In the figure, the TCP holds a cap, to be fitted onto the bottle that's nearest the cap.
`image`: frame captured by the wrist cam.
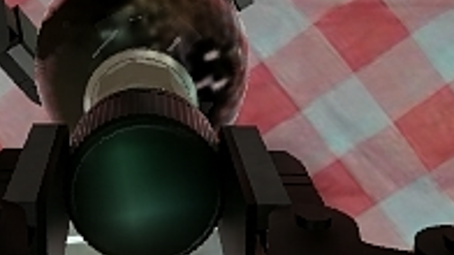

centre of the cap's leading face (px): [143, 158]
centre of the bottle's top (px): [140, 126]
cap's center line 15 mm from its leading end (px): [144, 189]
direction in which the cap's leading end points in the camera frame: [0.05, -0.20, 0.98]
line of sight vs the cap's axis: 22.0°
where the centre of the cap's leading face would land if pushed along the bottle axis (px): [143, 108]
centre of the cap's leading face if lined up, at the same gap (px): [141, 178]
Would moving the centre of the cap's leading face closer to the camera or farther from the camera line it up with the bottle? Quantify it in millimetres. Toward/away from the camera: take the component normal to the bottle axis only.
farther, 4.3 mm
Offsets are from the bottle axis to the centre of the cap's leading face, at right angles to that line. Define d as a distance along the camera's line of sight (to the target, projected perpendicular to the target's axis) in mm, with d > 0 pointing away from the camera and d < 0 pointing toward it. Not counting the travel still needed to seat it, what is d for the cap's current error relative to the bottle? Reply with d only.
-4.3
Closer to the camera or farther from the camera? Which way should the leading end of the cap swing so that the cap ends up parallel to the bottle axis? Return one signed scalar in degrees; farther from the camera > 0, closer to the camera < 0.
-0.9
